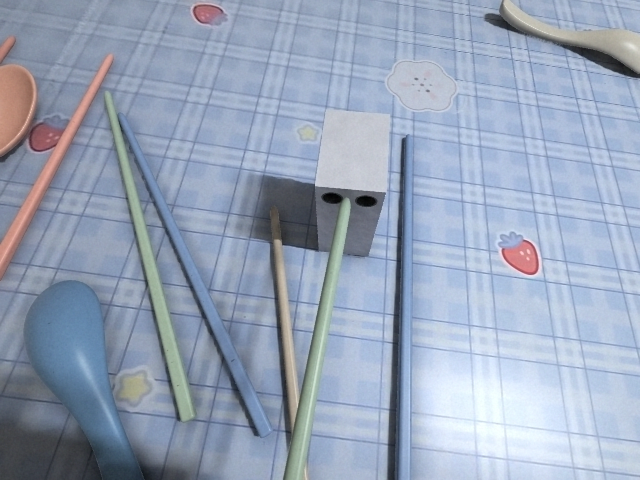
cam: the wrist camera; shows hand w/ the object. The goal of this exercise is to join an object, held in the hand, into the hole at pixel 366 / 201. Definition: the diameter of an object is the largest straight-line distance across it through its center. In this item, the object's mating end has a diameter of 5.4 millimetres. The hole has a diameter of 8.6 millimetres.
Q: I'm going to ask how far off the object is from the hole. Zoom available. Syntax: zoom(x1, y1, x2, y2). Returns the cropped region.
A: zoom(290, 150, 390, 250)
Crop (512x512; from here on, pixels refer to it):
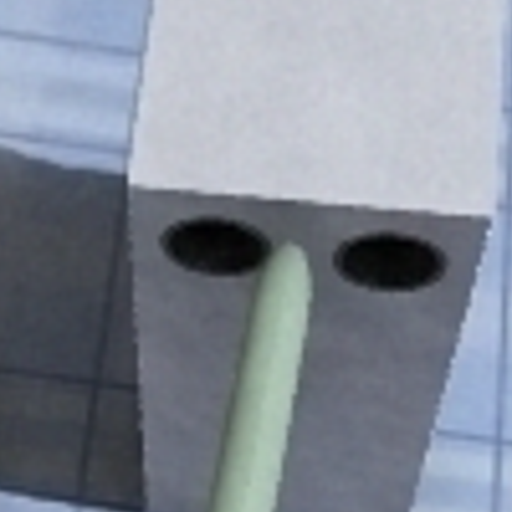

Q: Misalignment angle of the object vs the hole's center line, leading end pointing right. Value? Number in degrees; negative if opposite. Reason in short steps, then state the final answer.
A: Leading end at [290, 244]
10 mm back along its center line: [271, 343]
If it were straight, that would be at [280, 345]
The difference has a component of 9.0 px left
At about 11.82 px/mm, that's 9.0 / 11.82 = 0.8 mm
Its back end leans asin(0.8 / 10) = 5° that way, so its leading end points right
So: 5

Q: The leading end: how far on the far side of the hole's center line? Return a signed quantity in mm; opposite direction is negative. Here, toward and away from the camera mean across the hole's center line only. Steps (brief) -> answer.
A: Leading end at [290, 244], hole at [389, 263]
Gap along the axis ≈ 1.5 mm
Pushed straight in, it lands at [292, 229]
Its miss has a component of 26.2 px towards the camera
Scale that way ≈ 5.97 px/mm
Offset = 26.2 / 5.97 = 4.4 mm
So: -4.4

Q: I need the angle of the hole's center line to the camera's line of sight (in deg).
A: 59 degrees

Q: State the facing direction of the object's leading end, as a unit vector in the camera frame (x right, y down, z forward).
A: [0.19, -0.89, 0.42]
